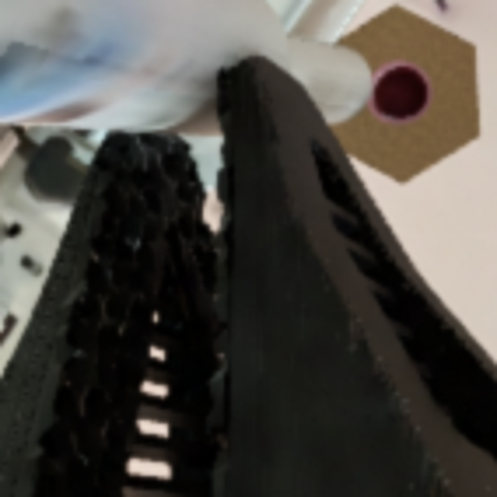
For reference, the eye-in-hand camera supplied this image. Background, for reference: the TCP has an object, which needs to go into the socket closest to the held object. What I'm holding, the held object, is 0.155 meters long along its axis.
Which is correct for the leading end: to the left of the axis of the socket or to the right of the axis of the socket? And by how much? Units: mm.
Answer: left, 7 mm
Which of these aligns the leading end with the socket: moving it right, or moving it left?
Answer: right
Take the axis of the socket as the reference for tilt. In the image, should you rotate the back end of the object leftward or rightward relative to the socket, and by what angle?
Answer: Rightward, 14°
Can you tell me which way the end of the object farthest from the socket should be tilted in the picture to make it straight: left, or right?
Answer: Right
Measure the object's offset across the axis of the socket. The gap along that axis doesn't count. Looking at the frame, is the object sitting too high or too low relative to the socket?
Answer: Too high
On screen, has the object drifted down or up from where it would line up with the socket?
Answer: Up
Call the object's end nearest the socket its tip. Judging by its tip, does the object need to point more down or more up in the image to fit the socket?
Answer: up
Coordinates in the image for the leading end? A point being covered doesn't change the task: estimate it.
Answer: (333, 84)
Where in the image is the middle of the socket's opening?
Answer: (398, 93)
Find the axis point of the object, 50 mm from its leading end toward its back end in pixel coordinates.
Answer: (219, 55)
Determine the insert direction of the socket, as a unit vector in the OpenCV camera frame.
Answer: [0.12, 0.09, 0.99]
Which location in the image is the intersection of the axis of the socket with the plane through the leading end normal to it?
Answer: (367, 94)
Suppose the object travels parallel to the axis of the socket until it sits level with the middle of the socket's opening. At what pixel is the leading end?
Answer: (378, 87)
